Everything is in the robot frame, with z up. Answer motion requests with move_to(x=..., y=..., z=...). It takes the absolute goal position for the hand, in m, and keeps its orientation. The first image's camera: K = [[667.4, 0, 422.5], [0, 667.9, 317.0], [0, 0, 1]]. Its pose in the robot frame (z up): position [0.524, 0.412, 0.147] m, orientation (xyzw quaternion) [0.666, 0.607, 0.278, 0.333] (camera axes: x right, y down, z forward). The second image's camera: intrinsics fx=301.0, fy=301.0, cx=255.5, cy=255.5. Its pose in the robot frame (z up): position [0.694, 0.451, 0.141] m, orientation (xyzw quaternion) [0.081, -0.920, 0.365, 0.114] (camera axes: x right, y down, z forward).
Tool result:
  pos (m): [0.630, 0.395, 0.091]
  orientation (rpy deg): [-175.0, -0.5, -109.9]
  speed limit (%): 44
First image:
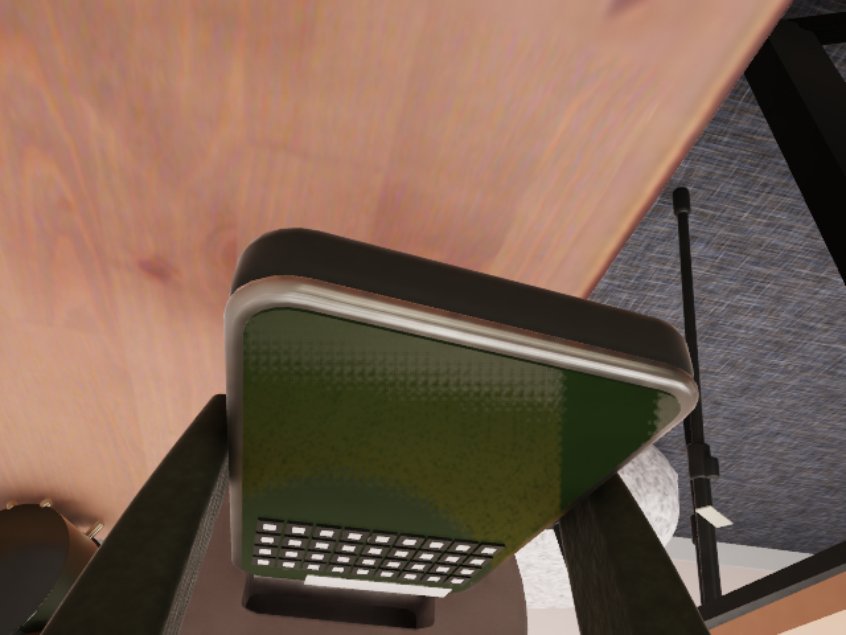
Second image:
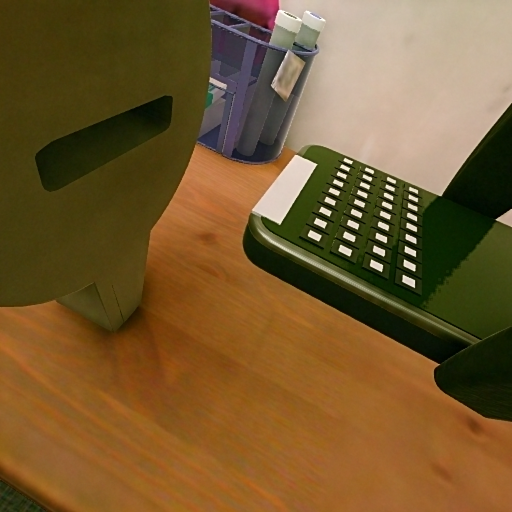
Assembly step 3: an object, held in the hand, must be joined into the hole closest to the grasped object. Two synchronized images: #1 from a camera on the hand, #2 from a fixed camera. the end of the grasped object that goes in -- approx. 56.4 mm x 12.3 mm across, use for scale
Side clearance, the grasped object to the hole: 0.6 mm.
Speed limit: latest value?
44%
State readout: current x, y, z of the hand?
[0.630, 0.395, 0.091]
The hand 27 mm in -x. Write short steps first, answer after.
Now at [0.630, 0.395, 0.091]
Move by [-0.027, 0.000, 0.000]
x: 0.630 - 0.027 = 0.603
y: 0.395 + 0.000 = 0.395
z: 0.091 + 0.000 = 0.091
So: move_to(x=0.603, y=0.395, z=0.091)
